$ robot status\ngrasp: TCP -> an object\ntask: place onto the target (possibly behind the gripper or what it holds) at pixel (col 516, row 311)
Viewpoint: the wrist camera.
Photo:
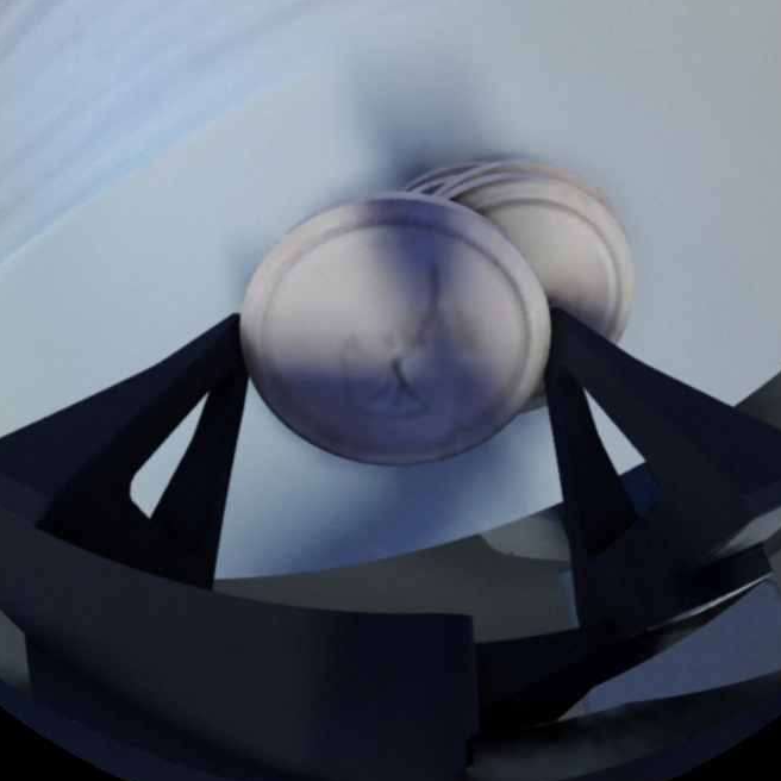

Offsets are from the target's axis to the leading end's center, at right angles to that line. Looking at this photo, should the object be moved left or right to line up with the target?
It should be moved right.
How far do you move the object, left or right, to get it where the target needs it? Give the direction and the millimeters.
34.0 mm right
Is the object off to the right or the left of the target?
It's off to the left.
